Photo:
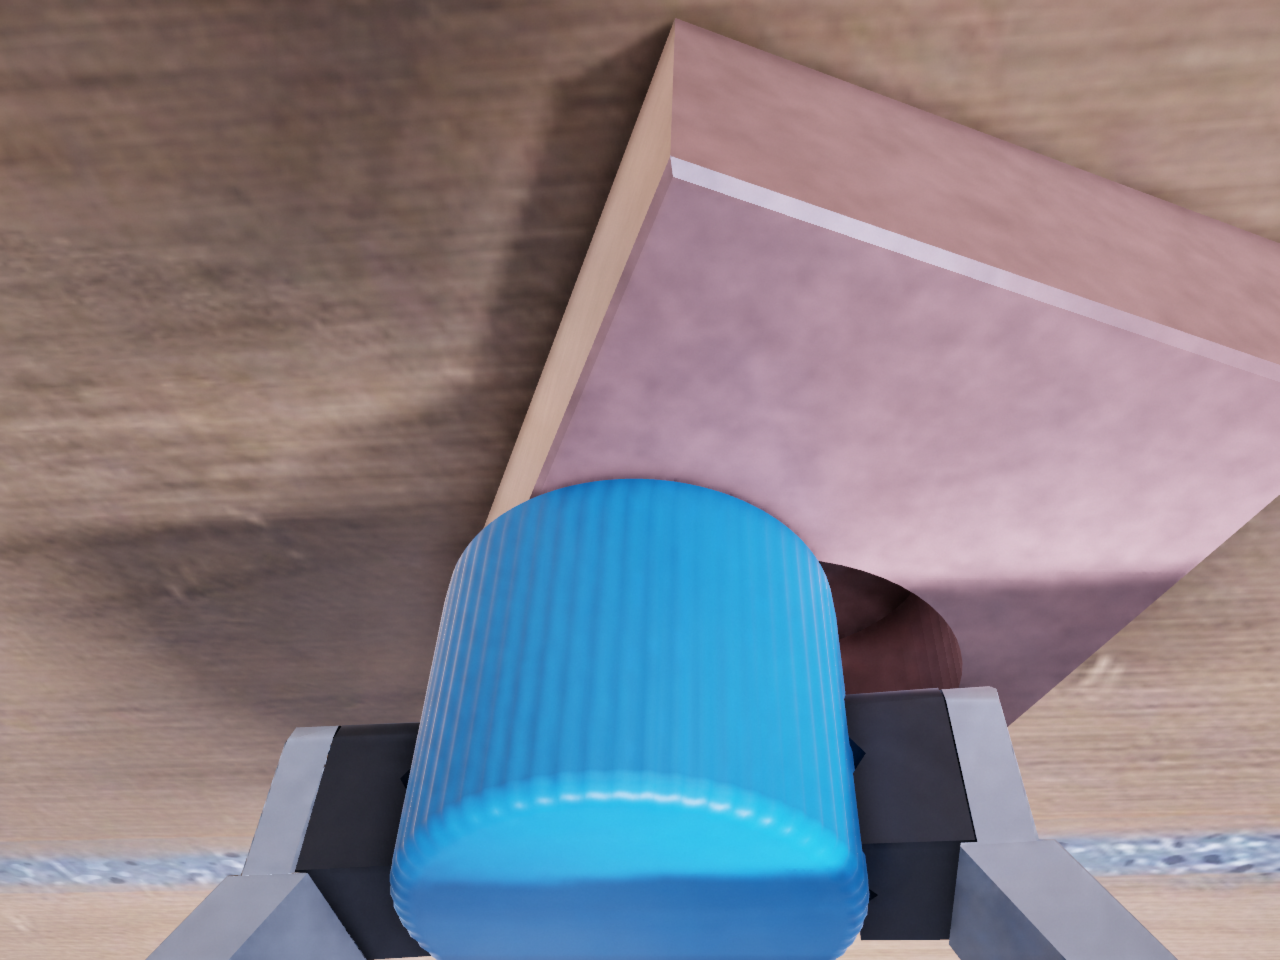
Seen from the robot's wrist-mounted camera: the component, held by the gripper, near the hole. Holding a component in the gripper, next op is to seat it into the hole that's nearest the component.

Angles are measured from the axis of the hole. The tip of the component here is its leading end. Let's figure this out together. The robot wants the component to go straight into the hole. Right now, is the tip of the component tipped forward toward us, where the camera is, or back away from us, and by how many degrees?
Back away from us, 4.2 degrees.
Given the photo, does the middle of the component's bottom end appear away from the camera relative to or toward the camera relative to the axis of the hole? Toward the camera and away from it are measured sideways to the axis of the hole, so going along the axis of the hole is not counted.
Toward
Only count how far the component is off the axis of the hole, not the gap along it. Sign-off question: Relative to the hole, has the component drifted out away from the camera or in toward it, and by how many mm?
In toward the camera, 14.7 mm
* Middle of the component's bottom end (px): [639, 621]
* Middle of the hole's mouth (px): [761, 683]
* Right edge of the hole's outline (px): [959, 684]
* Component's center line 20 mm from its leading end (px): [633, 783]
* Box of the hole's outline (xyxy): [566, 557, 962, 779]
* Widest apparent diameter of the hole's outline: 397 px
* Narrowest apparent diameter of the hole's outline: 220 px
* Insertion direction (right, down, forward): [0.04, -0.72, 0.69]
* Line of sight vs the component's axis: 49.4 degrees
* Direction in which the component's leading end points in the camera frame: [0.03, -0.67, 0.74]
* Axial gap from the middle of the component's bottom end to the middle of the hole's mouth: 1.9 mm
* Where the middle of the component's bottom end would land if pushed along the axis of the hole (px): [640, 607]
